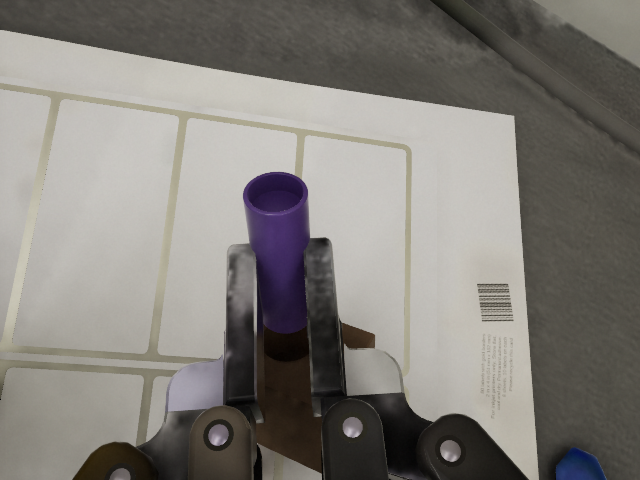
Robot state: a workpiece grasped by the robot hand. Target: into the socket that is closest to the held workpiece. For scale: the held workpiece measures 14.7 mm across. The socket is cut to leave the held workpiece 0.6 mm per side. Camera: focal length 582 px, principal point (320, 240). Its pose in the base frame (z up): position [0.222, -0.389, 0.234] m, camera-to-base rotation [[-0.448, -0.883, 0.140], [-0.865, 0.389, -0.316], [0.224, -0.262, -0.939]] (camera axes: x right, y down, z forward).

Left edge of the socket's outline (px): (260, 342)
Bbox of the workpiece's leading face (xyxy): [259, 290, 313, 334]
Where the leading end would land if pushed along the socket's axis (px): (289, 338)

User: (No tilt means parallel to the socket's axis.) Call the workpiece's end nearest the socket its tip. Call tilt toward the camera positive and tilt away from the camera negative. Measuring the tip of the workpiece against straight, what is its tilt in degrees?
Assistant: -8.9°
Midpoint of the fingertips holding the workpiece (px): (280, 262)

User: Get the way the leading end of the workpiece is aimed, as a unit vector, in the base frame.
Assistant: [-0.51, 0.02, -0.86]
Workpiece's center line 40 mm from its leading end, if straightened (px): (275, 188)
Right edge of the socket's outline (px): (316, 336)

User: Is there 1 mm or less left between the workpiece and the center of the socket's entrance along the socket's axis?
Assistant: No

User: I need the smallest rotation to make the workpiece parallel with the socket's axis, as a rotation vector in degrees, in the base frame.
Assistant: [3, 8, -2]
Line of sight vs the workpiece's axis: 36.3°
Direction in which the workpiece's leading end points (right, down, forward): [0.01, 0.68, 0.73]

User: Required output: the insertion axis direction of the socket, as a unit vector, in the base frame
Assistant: [-0.62, 0.08, -0.78]
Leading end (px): (286, 311)
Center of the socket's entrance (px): (288, 339)
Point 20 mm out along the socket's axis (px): (283, 287)
